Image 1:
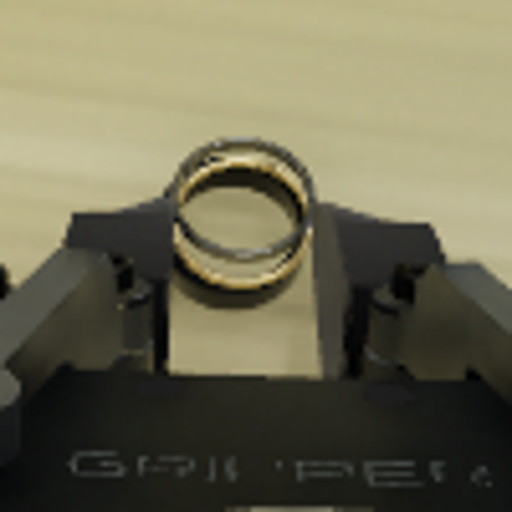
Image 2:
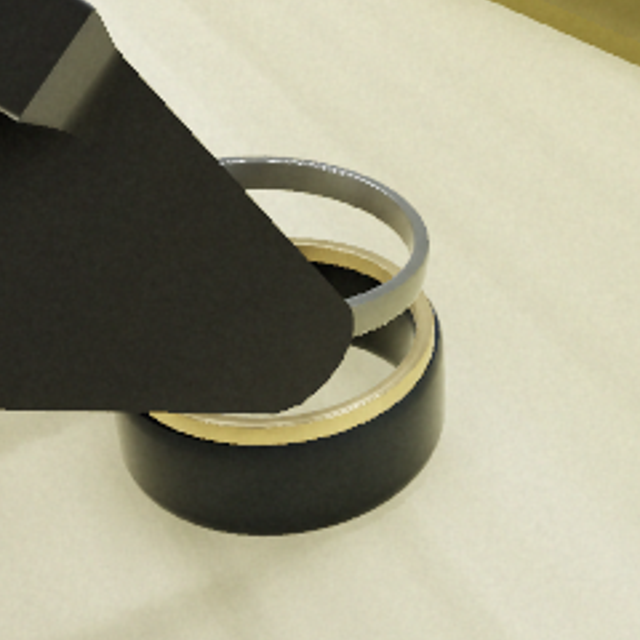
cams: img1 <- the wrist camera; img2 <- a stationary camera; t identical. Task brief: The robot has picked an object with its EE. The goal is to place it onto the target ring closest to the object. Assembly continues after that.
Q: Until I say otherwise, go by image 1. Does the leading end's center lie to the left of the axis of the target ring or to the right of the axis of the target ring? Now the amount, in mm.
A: 0.0 mm

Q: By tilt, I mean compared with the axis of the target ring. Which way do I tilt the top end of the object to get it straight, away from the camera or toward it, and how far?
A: Toward the camera, 7 degrees

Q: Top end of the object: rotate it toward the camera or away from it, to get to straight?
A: Toward

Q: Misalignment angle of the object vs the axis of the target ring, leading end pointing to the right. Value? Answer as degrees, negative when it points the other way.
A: -1
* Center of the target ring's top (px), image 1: (241, 218)
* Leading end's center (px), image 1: (242, 203)
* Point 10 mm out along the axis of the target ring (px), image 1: (243, 187)
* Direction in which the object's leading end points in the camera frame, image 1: [0.03, 0.67, 0.75]
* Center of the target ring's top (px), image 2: (275, 320)
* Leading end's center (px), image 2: (267, 259)
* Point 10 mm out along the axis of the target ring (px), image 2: (262, 193)
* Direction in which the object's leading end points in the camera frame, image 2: [-0.09, 0.87, 0.48]
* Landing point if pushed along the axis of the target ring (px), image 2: (273, 321)
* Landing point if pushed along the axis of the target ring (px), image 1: (241, 218)
